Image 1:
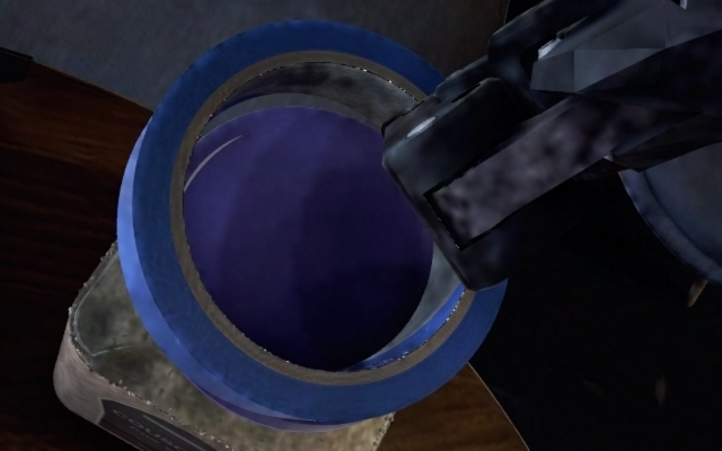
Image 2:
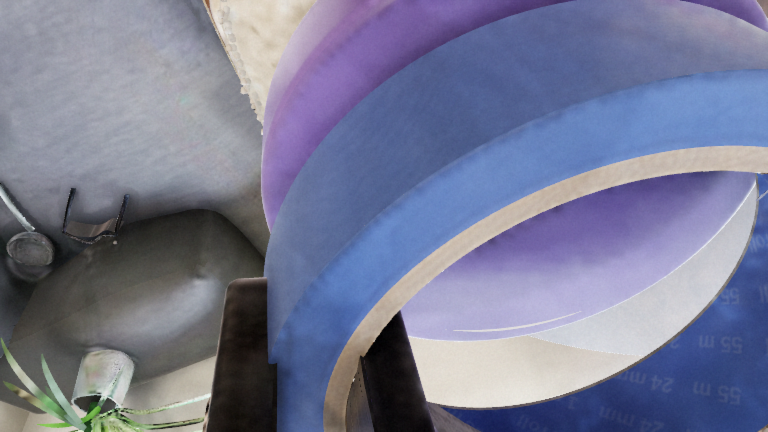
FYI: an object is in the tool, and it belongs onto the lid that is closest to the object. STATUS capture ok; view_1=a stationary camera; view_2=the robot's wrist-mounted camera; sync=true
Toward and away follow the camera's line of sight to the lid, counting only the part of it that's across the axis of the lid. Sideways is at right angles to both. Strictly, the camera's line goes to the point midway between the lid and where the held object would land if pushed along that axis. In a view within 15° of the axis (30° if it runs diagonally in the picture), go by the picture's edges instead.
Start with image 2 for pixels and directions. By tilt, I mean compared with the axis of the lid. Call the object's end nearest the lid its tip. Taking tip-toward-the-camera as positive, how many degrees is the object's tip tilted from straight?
-5 degrees
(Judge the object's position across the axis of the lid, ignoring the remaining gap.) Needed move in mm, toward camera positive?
8.3 mm
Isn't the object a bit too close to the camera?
No
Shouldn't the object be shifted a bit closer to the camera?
Yes
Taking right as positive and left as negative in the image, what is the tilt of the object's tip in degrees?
-6°
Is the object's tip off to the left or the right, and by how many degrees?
The left, 6°
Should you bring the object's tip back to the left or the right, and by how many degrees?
The right, 6°
